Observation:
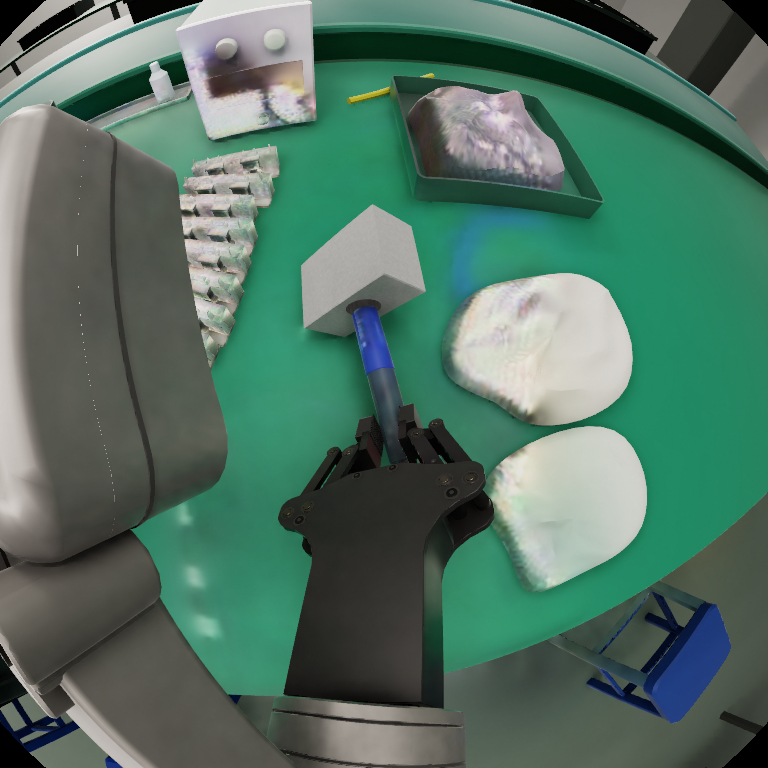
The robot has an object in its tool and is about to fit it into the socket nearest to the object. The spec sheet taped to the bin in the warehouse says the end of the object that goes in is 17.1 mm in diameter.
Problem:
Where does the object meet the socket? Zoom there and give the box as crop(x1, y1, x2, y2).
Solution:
crop(280, 270, 420, 410)
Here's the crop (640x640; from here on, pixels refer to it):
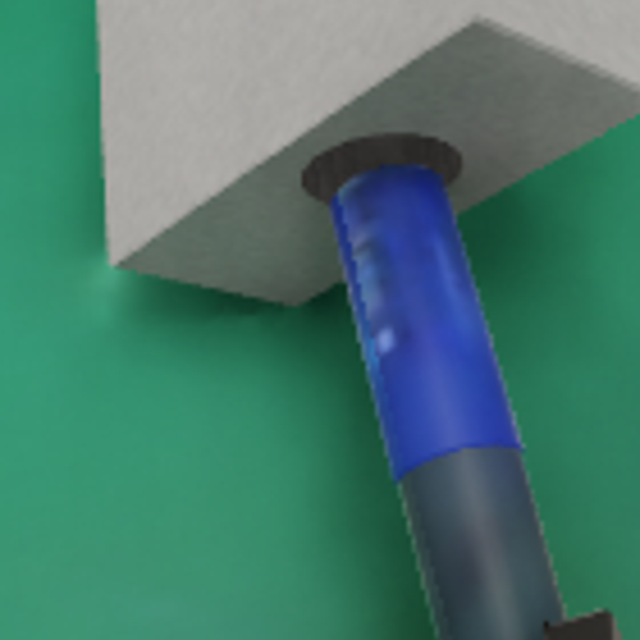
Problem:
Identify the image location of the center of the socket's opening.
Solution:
(382,173)
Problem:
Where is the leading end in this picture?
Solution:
(385,190)
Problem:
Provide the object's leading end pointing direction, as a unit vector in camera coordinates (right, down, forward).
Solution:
[-0.25, -0.93, 0.27]
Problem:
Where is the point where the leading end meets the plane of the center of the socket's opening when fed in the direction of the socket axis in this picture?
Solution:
(384,182)
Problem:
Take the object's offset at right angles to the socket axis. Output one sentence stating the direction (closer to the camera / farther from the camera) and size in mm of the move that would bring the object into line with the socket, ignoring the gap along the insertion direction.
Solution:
Move it 3.1 mm closer to the camera.
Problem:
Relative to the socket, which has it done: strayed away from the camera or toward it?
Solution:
away
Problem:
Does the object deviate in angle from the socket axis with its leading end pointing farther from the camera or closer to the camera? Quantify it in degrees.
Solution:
Farther, 1°
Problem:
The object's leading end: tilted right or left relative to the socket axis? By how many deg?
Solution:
Left, 7°
